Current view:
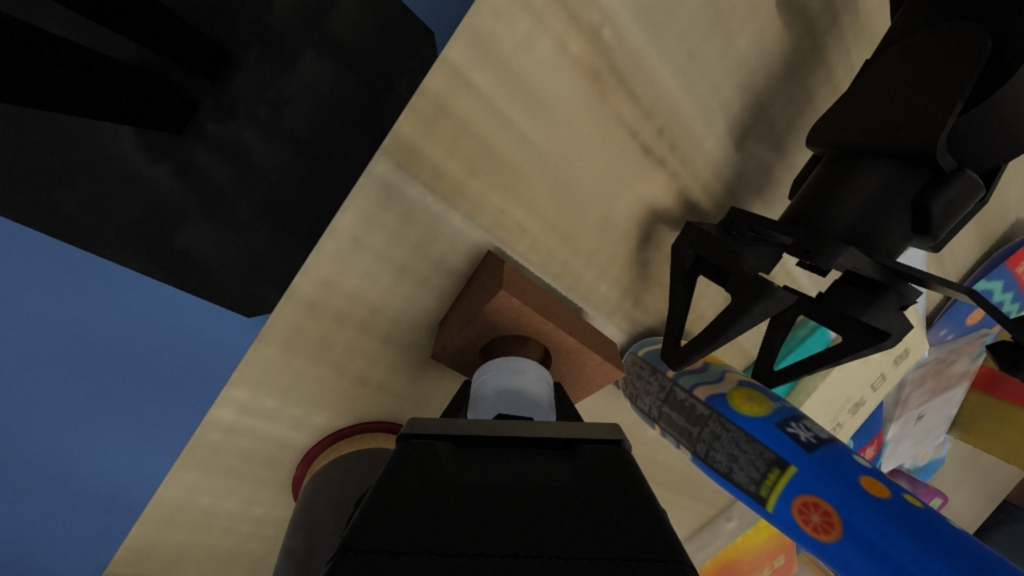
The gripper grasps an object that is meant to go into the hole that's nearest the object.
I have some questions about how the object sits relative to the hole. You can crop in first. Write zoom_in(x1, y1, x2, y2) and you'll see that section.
zoom_in(400, 250, 600, 450)
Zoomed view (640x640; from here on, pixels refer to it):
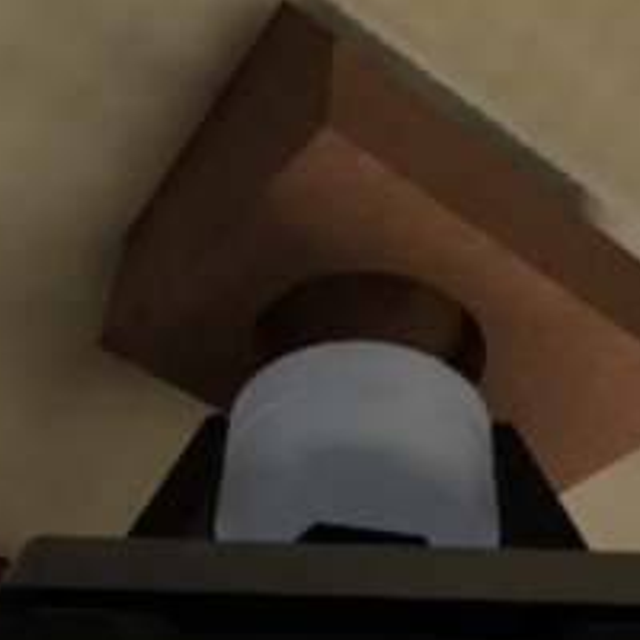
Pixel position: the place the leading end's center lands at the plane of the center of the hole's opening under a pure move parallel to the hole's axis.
(363, 325)
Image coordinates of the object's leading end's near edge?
(362, 338)
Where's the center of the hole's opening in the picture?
(366, 356)
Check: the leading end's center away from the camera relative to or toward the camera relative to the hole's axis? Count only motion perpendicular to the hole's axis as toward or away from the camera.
Toward
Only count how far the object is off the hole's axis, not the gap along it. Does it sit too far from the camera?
No.
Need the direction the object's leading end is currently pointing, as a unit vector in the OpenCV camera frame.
[0.02, -0.54, 0.84]
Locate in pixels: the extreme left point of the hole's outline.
(247, 351)
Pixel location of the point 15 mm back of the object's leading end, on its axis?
(357, 514)
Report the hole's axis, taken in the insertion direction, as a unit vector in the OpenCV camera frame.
[0.03, -0.60, 0.80]
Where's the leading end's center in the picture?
(359, 433)
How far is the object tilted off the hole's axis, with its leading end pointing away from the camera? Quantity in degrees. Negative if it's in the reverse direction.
+4.1
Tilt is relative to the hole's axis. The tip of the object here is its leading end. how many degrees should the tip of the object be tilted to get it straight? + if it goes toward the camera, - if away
+4.1°
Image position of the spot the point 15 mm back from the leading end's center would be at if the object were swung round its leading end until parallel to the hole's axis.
(356, 519)
